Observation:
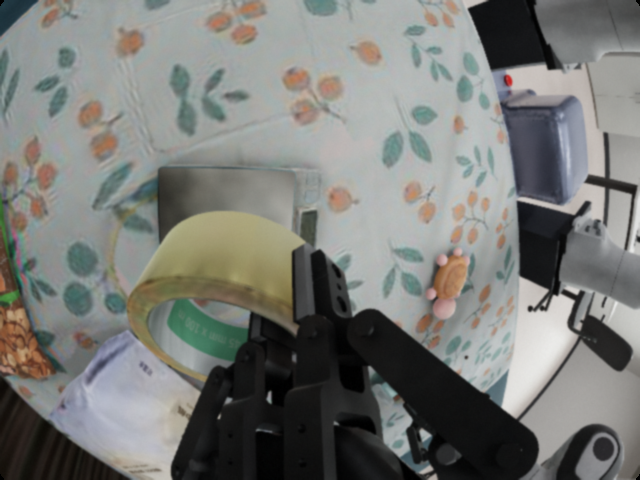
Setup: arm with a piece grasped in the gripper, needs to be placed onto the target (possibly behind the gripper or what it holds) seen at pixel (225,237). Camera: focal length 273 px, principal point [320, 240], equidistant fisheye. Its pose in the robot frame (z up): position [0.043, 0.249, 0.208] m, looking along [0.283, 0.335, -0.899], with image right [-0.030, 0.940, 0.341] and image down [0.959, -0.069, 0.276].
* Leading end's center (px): [240, 286]
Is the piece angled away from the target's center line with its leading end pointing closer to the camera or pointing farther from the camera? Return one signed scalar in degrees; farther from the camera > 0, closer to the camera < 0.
-21
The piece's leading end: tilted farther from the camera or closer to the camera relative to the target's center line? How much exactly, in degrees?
21° closer
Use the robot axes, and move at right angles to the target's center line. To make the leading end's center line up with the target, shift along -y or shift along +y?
-y
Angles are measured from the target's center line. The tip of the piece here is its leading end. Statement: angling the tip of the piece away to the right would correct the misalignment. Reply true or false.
false
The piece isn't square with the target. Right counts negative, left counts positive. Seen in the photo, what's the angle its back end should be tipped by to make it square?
-19°
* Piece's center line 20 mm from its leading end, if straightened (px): [243, 303]
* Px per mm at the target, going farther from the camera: 1.4
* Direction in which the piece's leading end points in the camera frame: [-0.01, -0.60, 0.80]
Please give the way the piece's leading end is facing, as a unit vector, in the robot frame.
[-0.35, 0.30, -0.88]
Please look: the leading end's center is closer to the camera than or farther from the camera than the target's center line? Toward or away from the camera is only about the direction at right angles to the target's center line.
Farther
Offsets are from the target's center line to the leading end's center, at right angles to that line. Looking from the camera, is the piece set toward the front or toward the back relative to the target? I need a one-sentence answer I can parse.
It is set toward the back.
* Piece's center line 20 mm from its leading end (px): [233, 314]
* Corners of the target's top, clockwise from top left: [157, 166], [297, 170], [289, 295], [165, 300]
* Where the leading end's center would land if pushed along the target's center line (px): [235, 258]
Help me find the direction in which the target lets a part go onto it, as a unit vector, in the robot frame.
[0.00, 0.00, -1.00]
